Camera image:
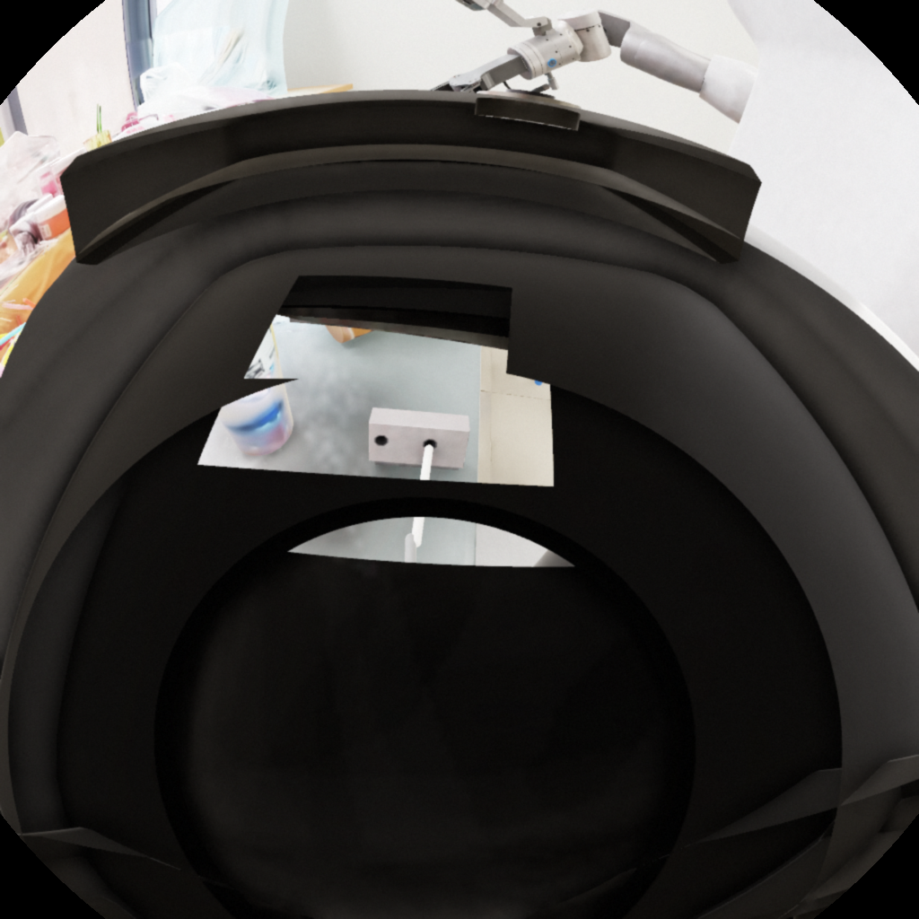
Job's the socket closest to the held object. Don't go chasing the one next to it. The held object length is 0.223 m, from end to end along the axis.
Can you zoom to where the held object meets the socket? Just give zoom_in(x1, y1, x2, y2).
zoom_in(400, 390, 500, 490)
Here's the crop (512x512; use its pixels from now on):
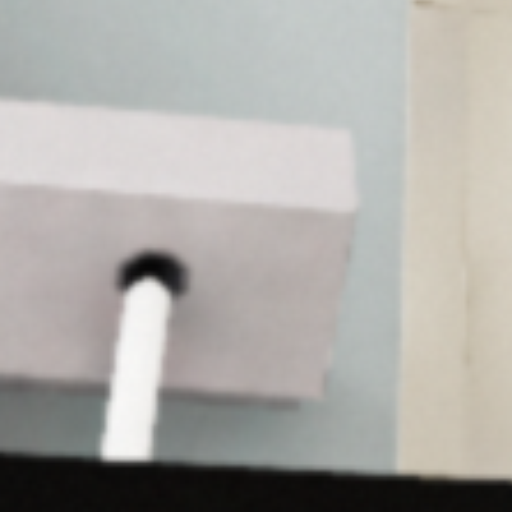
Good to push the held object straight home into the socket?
Yes. It's lined up and straight, so guide it straight in.
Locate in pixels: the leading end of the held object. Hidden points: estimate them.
(148, 288)
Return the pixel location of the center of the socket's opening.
(153, 278)
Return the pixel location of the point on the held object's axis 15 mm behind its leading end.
(145, 355)
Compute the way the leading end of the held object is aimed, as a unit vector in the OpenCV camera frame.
[-0.03, -0.64, 0.77]
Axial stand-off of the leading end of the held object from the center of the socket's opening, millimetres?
2.4 mm
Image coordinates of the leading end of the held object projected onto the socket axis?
(152, 288)
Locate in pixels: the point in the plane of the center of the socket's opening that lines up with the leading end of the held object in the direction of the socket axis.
(148, 278)
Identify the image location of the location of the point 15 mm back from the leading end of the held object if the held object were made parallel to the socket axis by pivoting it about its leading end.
(145, 354)
